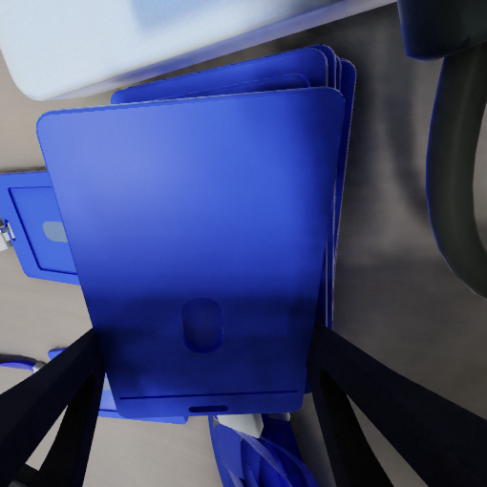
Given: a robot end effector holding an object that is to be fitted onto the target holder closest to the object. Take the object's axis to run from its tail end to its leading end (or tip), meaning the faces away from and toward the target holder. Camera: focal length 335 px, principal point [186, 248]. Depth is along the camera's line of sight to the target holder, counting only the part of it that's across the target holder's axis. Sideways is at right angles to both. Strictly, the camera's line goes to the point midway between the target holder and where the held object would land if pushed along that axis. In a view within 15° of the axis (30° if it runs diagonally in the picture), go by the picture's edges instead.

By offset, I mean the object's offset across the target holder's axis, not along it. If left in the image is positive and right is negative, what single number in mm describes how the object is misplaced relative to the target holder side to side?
-4.0 mm

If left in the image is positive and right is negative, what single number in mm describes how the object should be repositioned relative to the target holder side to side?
+4.0 mm

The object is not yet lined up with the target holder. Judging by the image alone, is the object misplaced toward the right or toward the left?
Toward the right

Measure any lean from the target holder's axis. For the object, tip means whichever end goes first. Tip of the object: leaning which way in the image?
Left

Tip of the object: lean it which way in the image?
Right

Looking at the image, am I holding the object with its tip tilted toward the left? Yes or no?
Yes

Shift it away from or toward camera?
Away

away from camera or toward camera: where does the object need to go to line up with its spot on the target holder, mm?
away from camera, 2.9 mm

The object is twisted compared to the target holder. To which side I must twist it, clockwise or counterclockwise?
Counterclockwise
